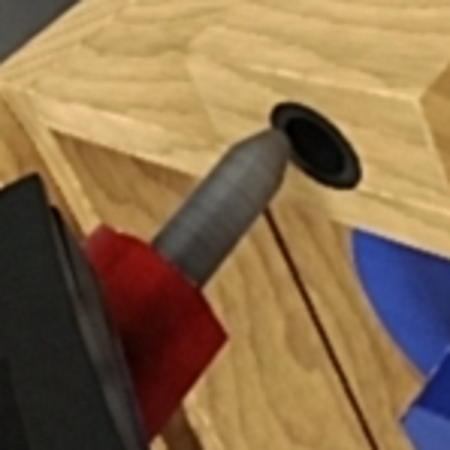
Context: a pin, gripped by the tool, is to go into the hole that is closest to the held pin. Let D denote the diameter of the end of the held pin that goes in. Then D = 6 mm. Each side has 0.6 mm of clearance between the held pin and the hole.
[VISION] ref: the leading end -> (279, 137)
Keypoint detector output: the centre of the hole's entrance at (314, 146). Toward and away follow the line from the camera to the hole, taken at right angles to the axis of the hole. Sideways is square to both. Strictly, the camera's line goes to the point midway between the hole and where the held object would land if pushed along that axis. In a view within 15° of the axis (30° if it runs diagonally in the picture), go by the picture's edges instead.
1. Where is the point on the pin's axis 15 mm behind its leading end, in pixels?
(180, 259)
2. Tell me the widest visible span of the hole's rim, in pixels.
75
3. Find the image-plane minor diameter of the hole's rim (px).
37
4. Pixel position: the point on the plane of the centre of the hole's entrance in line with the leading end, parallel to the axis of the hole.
(299, 116)
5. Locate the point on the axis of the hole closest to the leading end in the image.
(295, 168)
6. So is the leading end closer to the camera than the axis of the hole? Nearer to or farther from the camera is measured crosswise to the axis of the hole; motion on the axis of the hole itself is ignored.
yes
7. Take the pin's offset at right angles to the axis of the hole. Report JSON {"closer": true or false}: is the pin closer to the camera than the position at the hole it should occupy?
{"closer": true}
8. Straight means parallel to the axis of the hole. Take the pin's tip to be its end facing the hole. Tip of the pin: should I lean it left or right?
Right.
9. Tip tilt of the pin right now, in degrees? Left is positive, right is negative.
+3°
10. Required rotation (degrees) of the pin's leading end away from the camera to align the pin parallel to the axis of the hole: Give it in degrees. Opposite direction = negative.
2
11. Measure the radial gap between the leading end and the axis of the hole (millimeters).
4
